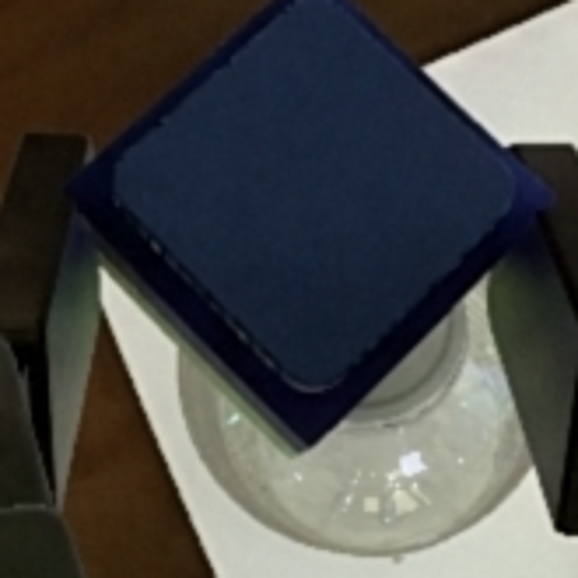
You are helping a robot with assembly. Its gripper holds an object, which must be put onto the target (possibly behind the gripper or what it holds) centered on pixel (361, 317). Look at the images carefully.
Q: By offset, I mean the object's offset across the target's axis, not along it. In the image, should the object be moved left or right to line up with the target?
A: Right
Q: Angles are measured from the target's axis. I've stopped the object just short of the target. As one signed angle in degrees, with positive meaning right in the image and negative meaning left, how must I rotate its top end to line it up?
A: -7°
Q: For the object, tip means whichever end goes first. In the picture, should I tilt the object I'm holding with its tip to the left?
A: No
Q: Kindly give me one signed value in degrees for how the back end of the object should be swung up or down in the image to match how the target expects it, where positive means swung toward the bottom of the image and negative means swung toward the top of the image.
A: -2°
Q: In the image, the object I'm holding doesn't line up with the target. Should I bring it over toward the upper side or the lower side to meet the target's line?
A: lower
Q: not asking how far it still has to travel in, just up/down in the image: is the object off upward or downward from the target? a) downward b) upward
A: b
